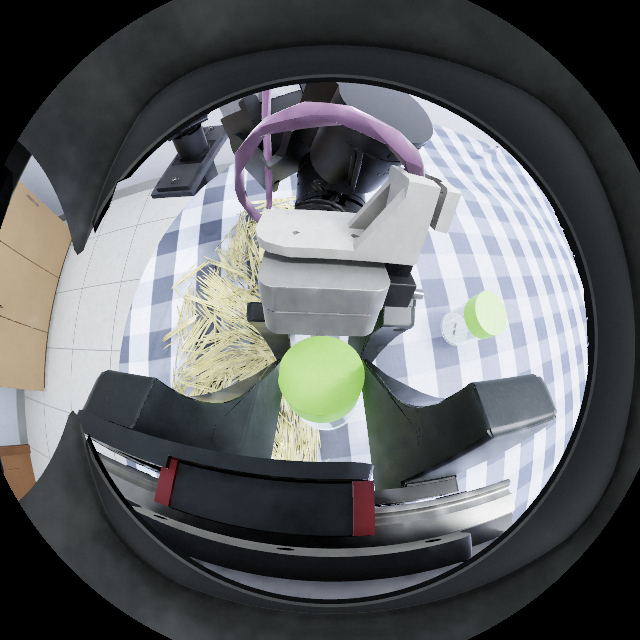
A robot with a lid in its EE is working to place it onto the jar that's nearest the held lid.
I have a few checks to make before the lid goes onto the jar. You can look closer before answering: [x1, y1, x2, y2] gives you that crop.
[270, 260, 430, 420]
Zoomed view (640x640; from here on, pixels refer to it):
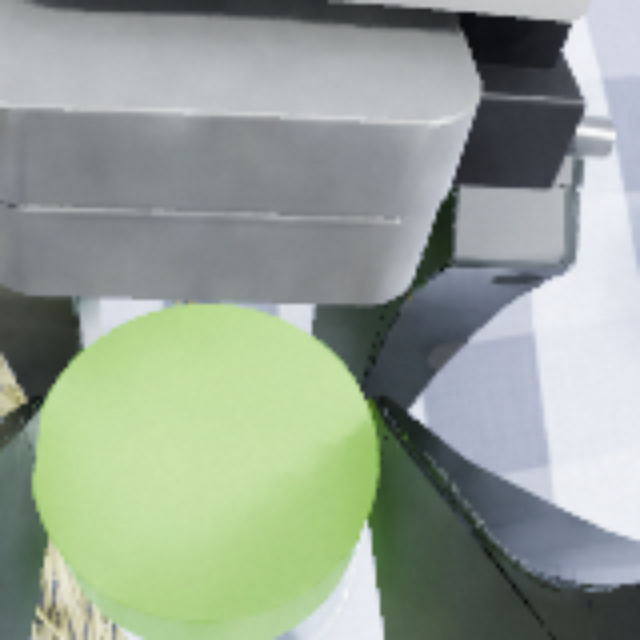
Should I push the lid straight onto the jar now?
No. Tilt the lid's back end 5.7° right and 20.8° down in the image, pivoting on its leading end. Shift the lid 4.4 mm right and 8.7 mm down in the image. Then push it straight on.
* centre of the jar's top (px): (229, 552)
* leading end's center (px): (208, 503)
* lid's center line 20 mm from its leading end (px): (204, 455)
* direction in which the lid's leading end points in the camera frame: [0.04, 0.58, 0.81]
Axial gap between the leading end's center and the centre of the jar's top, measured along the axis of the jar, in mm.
Can't tell exactly from nearly end-on: about 5 to 23 mm. A side view would help.
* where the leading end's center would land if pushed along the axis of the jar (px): (203, 502)
